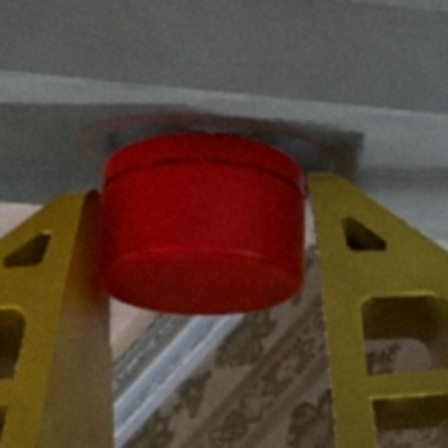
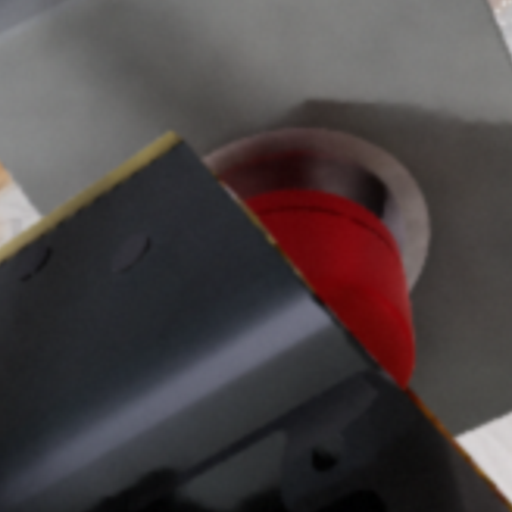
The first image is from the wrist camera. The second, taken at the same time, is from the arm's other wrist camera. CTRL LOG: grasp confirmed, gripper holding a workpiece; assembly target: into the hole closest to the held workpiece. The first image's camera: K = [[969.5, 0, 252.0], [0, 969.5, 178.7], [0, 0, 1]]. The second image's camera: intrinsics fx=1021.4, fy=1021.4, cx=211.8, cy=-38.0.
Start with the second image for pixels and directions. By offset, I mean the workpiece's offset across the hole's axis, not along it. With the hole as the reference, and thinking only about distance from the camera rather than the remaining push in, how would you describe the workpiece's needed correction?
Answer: Closer to the camera
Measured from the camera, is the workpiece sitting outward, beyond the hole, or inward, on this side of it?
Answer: Outward
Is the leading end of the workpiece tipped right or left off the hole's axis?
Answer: right
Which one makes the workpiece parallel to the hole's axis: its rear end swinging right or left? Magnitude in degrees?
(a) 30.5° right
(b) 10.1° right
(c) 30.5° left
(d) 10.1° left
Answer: b
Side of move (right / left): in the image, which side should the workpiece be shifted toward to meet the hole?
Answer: Left
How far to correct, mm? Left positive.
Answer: 0.7 mm
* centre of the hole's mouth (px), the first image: (214, 160)
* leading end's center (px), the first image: (202, 178)
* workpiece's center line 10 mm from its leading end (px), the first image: (200, 242)
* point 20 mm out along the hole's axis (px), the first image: (203, 296)
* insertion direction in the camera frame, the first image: [0.07, -0.96, 0.26]
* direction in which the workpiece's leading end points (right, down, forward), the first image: [0.00, -0.91, 0.42]
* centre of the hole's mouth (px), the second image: (287, 252)
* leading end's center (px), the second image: (298, 270)
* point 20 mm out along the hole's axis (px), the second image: (316, 355)
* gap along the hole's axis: 2.8 mm
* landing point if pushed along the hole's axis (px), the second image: (294, 257)
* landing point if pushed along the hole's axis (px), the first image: (203, 160)
